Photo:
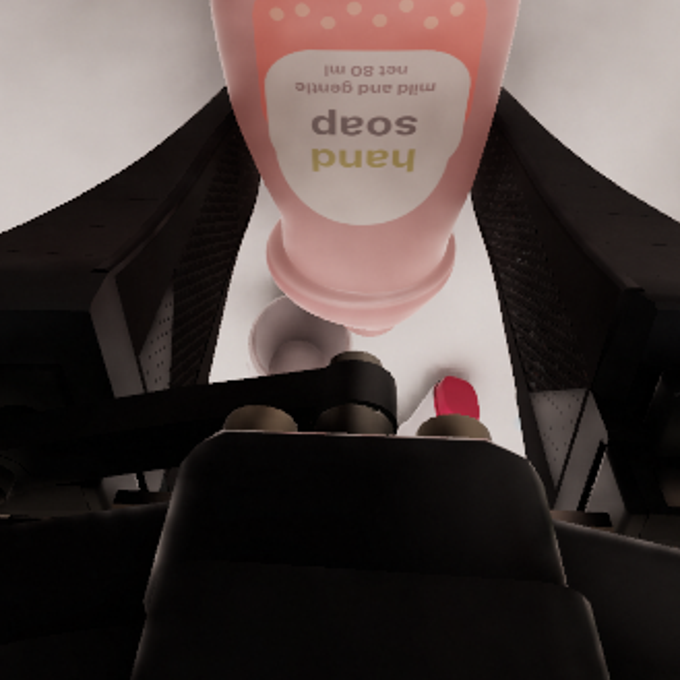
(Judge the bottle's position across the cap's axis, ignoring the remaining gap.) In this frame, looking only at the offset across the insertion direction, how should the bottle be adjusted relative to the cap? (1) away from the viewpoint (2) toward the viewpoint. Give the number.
2
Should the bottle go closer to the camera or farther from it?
Closer
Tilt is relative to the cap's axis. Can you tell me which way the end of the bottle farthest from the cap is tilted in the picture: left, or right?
Left
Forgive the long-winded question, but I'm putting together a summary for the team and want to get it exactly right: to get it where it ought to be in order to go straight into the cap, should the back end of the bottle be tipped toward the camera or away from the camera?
Away
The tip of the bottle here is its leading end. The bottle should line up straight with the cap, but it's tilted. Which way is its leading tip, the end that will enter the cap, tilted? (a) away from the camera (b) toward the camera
a
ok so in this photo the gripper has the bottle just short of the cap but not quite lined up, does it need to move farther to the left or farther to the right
farther to the left
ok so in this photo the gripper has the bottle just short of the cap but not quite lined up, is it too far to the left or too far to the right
too far to the right
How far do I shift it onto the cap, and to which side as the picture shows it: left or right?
16.8 mm to the left
